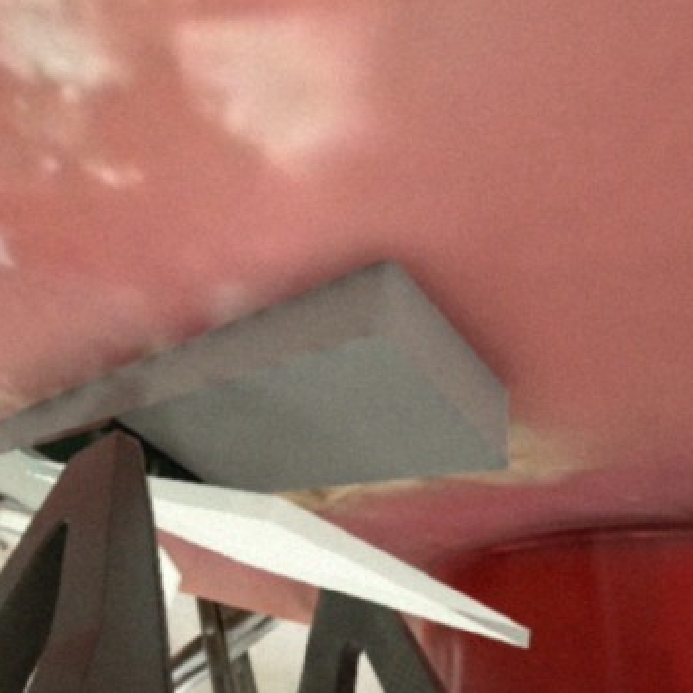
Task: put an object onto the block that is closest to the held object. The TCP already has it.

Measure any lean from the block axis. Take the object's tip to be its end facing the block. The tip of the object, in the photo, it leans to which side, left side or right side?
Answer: right
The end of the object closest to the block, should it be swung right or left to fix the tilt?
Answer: It should be swung left.
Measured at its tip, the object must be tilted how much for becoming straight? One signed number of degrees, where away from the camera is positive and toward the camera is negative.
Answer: +12°
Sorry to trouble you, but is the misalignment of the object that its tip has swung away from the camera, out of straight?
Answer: No
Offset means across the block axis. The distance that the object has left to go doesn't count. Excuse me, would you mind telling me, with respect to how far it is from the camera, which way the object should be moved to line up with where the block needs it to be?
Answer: Farther from the camera
